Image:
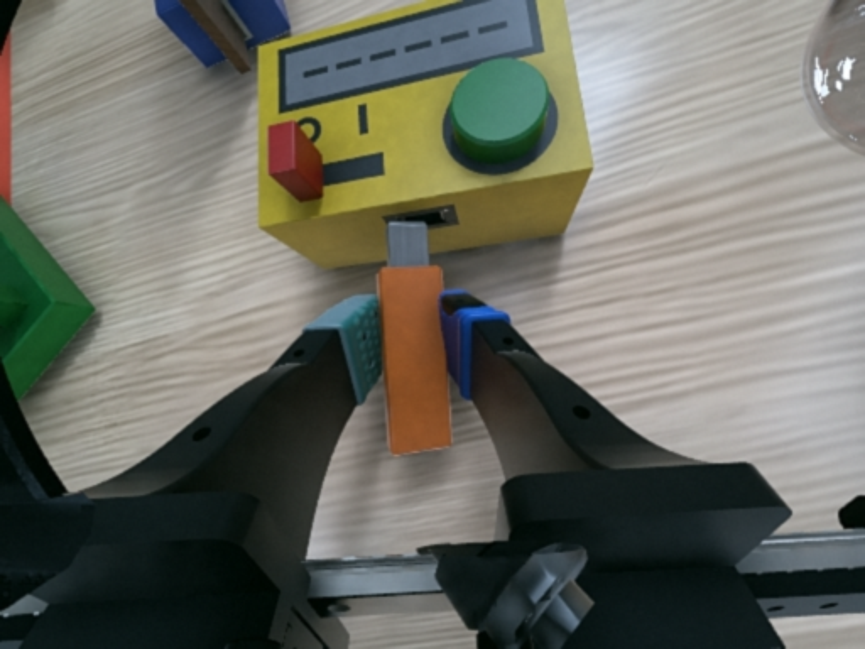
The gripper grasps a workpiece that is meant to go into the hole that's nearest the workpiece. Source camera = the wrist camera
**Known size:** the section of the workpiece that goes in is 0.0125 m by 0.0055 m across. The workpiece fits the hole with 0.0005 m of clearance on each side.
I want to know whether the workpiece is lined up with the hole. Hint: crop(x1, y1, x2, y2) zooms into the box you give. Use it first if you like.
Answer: crop(290, 170, 500, 380)
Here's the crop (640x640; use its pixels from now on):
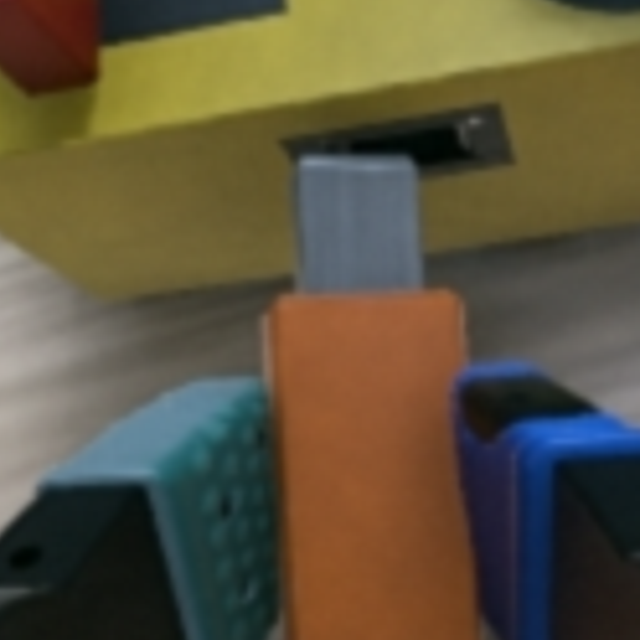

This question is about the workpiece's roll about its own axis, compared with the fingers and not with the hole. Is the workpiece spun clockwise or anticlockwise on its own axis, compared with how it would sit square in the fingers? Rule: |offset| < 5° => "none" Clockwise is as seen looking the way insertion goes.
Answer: clockwise

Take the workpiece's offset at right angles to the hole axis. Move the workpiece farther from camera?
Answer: Yes

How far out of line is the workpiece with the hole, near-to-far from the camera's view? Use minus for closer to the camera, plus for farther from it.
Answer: -8.3 mm

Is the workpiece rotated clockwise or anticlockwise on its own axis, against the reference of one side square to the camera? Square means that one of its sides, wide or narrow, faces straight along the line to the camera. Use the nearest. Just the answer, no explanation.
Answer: clockwise

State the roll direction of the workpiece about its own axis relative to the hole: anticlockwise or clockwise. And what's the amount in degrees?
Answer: clockwise, 23°

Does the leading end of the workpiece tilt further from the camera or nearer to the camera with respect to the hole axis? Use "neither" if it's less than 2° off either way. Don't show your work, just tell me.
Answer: nearer

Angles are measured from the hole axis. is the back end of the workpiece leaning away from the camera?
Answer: yes

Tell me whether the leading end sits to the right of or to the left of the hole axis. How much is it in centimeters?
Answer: left, 0.53 cm

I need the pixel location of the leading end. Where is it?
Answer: (351, 160)

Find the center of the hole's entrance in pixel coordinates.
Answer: (401, 152)

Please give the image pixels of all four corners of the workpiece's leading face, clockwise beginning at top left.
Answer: (294, 153), (416, 153), (405, 166), (288, 167)

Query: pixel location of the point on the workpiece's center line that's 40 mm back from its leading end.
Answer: (376, 546)

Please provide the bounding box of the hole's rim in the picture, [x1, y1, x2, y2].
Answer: [328, 125, 471, 177]

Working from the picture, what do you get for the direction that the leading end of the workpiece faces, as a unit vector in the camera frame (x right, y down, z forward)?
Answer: [-0.06, -1.00, -0.05]

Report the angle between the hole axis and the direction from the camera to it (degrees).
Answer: 64°

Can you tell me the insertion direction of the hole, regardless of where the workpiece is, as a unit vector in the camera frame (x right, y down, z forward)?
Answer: [-0.09, -0.98, 0.17]

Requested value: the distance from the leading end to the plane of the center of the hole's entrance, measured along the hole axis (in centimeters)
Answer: 0.46 cm

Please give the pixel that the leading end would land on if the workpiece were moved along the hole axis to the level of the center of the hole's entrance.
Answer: (348, 119)

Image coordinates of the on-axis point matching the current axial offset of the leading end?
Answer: (404, 191)

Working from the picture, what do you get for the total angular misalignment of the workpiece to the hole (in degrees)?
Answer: 13°
